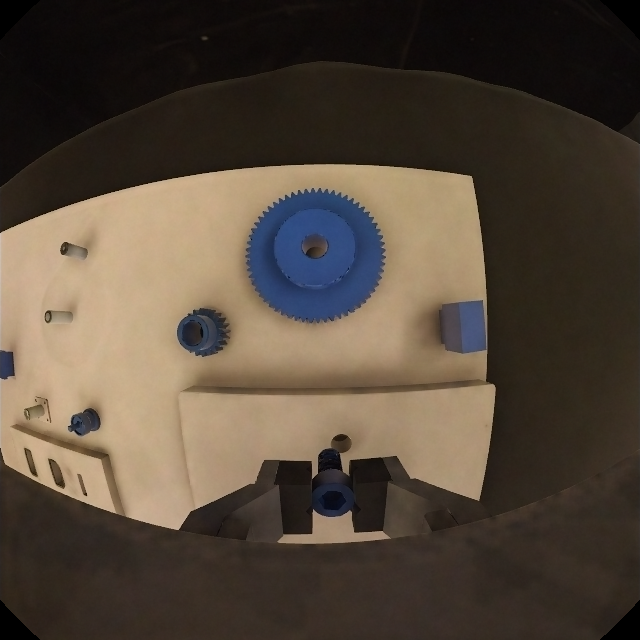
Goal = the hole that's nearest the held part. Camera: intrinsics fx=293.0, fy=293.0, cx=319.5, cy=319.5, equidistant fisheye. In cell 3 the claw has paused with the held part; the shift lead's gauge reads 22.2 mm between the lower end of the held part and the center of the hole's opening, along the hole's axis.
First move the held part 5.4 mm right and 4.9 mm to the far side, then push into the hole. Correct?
Yes. It's already straight, so go ahead.
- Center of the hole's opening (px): (341, 443)
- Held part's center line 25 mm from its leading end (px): (331, 494)
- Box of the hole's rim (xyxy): [330, 434, 351, 452]
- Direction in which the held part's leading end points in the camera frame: [0.00, 0.00, 1.00]
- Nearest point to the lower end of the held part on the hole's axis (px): (345, 466)
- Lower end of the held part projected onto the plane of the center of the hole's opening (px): (327, 435)
